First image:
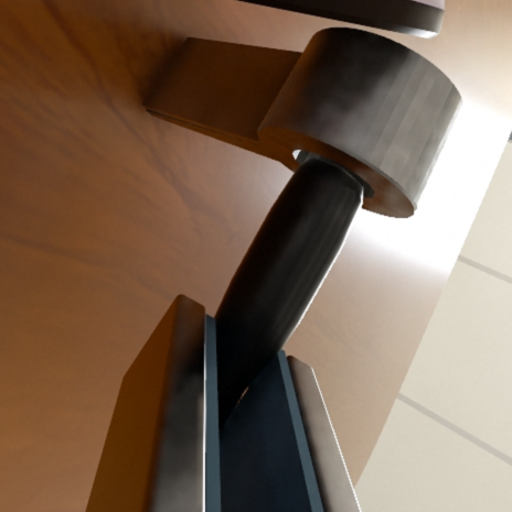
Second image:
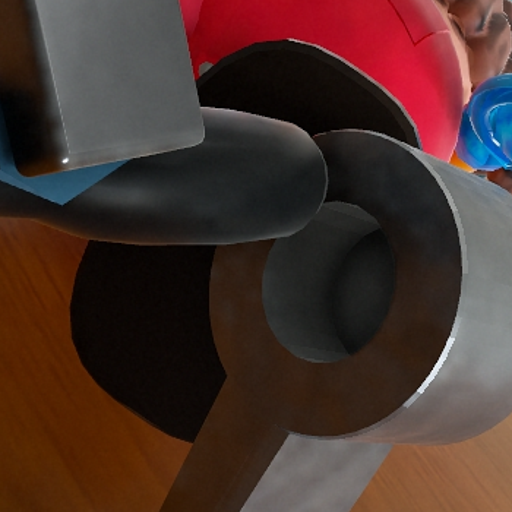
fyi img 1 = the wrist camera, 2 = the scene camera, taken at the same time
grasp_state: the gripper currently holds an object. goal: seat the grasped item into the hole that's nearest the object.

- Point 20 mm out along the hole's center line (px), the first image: (290, 256)
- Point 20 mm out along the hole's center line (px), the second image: (221, 256)
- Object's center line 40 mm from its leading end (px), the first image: (235, 353)
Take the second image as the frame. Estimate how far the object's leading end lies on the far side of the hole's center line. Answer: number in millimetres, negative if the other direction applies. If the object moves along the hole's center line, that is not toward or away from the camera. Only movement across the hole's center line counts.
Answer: 8.2
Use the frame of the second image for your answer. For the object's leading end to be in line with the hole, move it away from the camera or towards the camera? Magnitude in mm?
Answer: Towards, 8.2 mm
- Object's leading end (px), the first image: (340, 167)
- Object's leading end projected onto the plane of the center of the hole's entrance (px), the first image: (343, 160)
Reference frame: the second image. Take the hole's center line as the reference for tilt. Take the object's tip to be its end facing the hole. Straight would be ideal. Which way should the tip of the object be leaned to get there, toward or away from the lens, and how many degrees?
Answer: Toward the lens, 6°
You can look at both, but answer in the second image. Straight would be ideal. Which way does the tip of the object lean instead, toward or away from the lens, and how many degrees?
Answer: Away from the lens, 6°
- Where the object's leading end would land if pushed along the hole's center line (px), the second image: (301, 182)
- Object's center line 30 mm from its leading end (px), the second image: (133, 172)
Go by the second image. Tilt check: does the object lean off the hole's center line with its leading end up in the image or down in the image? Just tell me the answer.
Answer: Up
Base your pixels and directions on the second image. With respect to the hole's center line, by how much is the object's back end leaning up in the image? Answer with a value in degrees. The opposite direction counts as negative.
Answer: -10
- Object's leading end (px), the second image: (293, 180)
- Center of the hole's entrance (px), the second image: (326, 281)
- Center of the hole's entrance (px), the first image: (333, 174)
